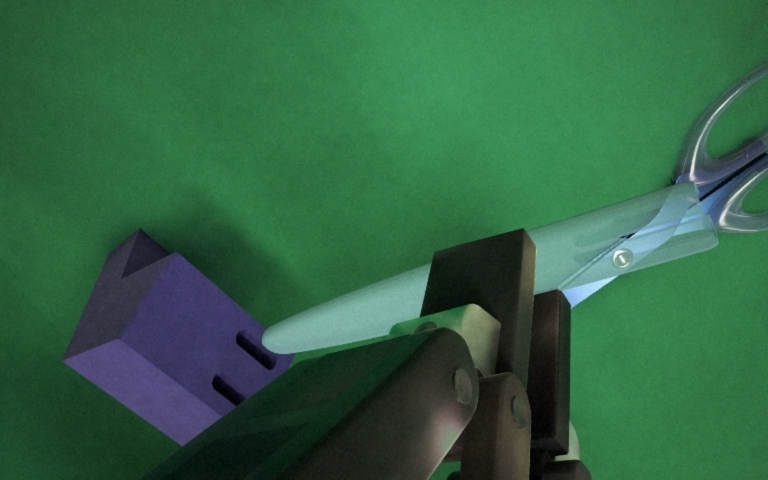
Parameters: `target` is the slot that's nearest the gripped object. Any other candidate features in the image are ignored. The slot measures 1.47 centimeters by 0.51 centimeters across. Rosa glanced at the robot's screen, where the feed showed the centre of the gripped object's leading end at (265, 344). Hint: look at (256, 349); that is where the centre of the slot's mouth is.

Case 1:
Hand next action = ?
Swing the gripped object's rear end 9.7 deg to the near side, pivoting on its leading end. Turn it 3.2 deg clockwise, as seen from its rear end. Move the gripped object 1 mm toward the bottom of the picture. Then slide it straight in.
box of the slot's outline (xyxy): [236, 329, 276, 369]
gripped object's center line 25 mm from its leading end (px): (338, 322)
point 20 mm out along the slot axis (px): (304, 335)
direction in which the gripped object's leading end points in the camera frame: [-0.82, 0.29, 0.49]
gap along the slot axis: 4 mm
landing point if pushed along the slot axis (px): (256, 346)
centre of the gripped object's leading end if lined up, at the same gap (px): (265, 347)
